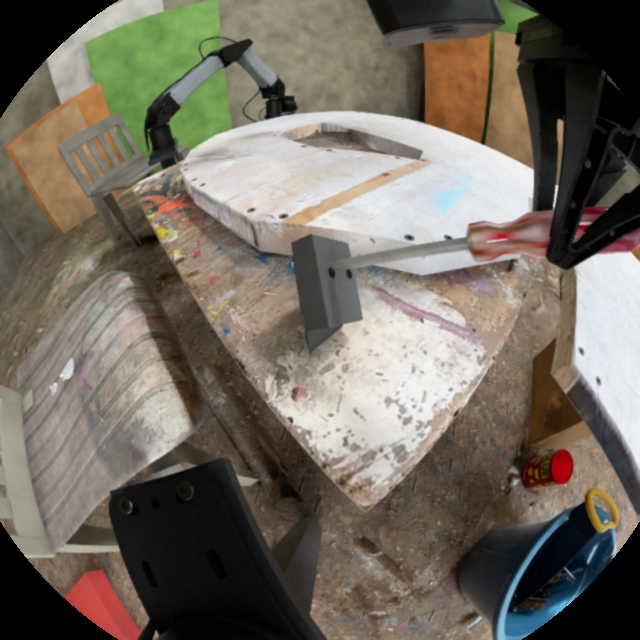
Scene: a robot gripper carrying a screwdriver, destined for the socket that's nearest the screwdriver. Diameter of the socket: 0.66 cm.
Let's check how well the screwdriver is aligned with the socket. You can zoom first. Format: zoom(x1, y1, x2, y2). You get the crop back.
zoom(280, 220, 380, 320)
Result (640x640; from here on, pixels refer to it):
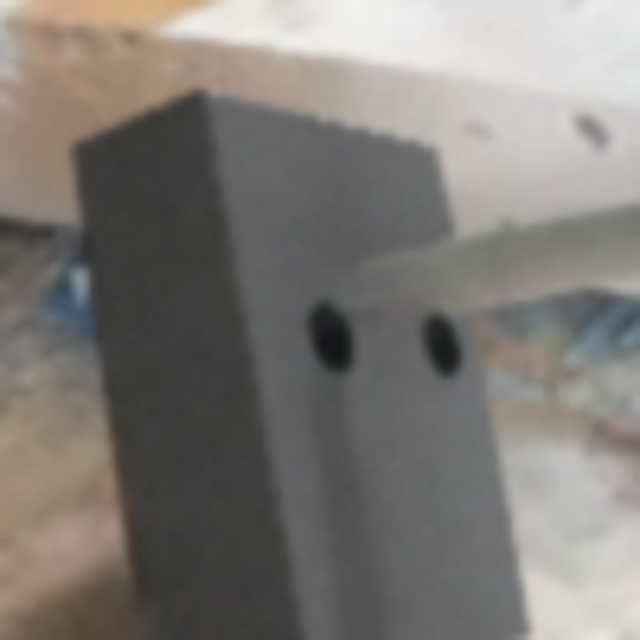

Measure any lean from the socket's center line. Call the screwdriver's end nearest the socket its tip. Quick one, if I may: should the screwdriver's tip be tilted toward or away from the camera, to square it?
Away

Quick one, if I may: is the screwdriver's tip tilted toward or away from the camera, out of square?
Toward

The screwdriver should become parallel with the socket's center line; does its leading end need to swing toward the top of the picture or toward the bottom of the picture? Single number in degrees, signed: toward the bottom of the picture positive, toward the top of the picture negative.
+5
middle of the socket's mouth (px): [332, 337]
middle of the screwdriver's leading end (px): [335, 300]
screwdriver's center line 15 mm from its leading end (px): [494, 268]
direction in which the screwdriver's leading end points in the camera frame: [-0.84, 0.08, 0.53]
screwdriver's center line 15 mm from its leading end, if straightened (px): [483, 253]
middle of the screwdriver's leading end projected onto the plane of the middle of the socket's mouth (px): [310, 308]
